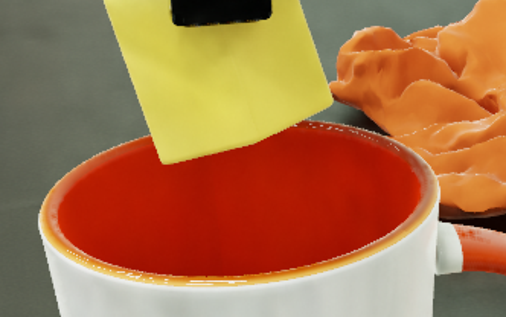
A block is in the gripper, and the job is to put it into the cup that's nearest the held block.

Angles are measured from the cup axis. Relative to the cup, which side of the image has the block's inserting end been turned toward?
Right

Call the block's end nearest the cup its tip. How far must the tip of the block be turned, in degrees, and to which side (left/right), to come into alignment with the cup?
14 degrees, left

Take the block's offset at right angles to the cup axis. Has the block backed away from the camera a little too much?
No

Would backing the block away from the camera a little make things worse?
No

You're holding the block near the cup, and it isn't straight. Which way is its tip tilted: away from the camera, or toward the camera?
toward

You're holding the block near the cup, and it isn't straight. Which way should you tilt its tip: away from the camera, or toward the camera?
away

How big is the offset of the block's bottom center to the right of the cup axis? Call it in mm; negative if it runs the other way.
3

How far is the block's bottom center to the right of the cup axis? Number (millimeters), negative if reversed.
3
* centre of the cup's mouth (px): (238, 194)
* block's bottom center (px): (246, 131)
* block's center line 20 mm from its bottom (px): (216, 46)
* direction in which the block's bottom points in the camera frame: [0.33, 0.93, 0.17]
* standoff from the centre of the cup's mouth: 16 mm
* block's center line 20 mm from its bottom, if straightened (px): (239, 47)
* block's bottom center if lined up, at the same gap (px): (232, 128)
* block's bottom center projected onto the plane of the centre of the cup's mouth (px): (251, 197)
